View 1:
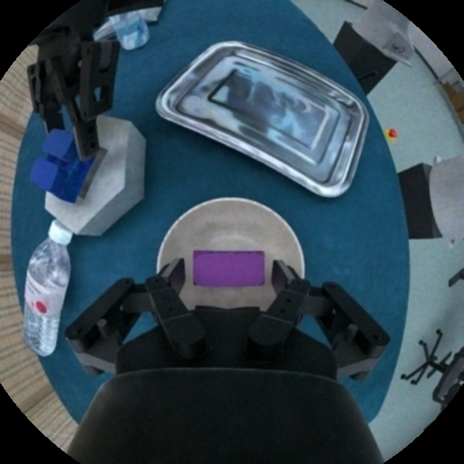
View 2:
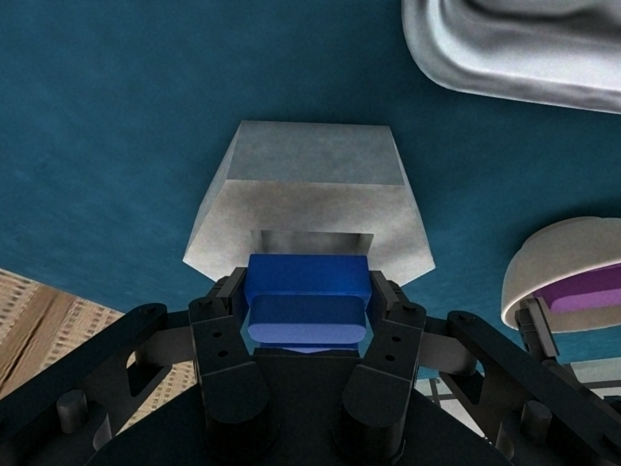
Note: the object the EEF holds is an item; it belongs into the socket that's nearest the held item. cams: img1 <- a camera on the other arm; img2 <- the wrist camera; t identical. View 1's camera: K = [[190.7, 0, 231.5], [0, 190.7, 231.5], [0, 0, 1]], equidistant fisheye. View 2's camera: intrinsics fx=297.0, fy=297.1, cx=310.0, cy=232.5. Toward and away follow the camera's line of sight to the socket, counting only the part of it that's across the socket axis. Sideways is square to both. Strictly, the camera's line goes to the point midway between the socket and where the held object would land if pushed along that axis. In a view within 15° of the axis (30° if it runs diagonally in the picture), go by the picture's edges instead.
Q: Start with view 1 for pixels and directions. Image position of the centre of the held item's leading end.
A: [71, 168]

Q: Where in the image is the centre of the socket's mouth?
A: [79, 166]

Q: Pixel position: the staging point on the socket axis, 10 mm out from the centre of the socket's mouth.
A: [74, 163]

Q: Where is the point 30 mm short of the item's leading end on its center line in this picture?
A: [53, 159]

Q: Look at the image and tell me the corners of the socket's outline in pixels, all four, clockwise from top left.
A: [79, 135], [110, 146], [82, 202], [55, 184]

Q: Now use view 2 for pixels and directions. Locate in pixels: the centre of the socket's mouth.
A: [310, 265]

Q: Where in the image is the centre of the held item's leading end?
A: [308, 283]

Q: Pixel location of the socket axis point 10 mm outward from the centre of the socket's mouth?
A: [310, 280]

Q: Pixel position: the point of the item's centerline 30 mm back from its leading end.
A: [307, 333]

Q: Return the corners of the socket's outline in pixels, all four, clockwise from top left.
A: [250, 229], [374, 233], [354, 291], [261, 289]

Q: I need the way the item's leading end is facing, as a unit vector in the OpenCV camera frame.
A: [0.01, -0.78, 0.63]

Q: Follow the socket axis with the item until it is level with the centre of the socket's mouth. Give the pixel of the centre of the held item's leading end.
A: [308, 270]

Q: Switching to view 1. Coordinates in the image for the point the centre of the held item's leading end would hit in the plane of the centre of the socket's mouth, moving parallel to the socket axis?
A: [76, 171]

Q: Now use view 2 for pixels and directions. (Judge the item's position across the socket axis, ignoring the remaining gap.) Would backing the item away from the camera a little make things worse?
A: Yes

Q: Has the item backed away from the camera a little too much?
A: Yes

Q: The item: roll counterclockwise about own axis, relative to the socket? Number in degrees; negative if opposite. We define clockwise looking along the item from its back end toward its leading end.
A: 2

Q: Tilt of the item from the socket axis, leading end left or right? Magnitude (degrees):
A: 0 deg

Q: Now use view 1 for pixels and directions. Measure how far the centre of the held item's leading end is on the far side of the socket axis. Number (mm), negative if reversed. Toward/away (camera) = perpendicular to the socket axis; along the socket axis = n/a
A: 1
